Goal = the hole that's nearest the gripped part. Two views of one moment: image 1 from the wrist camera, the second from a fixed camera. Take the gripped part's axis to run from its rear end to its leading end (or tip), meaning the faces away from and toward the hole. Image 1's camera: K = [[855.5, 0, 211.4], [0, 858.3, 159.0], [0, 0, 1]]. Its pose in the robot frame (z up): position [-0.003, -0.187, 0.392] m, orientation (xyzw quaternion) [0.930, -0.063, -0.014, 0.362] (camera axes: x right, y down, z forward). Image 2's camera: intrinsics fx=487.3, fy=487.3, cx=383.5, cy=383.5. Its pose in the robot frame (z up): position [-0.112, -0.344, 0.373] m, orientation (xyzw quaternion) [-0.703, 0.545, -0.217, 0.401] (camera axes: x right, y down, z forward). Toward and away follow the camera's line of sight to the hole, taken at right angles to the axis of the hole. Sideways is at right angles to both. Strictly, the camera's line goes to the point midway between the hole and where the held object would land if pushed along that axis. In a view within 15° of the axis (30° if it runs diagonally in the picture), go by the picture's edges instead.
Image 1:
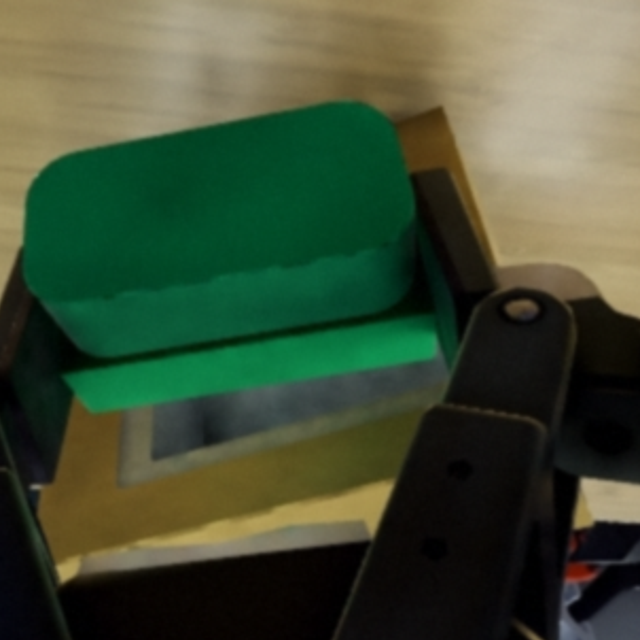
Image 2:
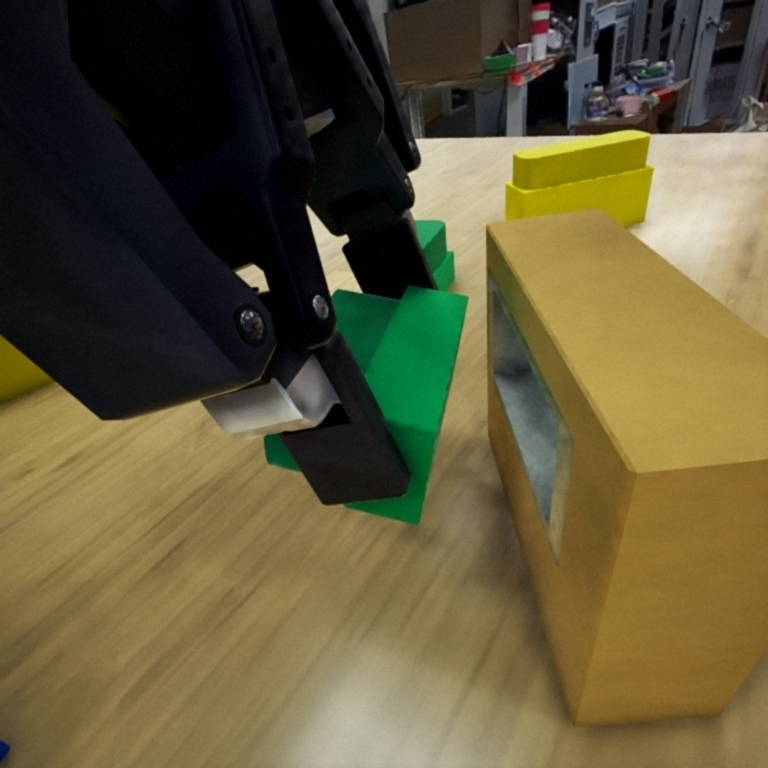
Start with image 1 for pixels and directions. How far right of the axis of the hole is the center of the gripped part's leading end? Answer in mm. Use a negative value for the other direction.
-1.1
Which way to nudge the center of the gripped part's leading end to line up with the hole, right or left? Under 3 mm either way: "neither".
neither
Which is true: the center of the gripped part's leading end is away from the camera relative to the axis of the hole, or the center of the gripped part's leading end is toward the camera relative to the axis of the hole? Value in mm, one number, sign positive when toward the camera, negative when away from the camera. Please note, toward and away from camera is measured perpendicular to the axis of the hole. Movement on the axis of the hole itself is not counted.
1.5
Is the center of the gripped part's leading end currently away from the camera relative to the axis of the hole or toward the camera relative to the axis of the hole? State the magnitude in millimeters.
1.5 mm toward
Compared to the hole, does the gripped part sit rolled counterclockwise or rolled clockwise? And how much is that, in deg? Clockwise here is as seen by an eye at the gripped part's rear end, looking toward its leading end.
0°
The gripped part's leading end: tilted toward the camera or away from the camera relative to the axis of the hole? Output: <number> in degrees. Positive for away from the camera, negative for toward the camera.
18
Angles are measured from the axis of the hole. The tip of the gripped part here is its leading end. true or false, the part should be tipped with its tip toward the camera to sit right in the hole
true
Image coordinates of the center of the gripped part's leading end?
(249, 307)
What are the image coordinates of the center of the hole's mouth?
(289, 351)
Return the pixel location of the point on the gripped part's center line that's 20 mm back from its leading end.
(231, 257)
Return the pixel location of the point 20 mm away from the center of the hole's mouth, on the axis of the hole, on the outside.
(248, 296)
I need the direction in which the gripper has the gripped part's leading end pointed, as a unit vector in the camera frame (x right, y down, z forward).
[0.19, 0.57, 0.80]
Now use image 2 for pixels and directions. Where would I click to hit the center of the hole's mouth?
(517, 394)
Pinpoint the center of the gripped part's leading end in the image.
(446, 397)
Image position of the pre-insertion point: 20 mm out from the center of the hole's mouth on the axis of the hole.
(443, 402)
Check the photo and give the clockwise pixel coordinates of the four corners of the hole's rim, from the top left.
(493, 288), (559, 427), (548, 529), (493, 374)
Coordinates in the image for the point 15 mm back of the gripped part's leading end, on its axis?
(392, 386)
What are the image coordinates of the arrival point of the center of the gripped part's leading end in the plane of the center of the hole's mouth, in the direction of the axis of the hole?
(518, 389)
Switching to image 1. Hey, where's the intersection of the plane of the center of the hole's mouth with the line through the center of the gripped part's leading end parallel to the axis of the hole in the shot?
(289, 359)
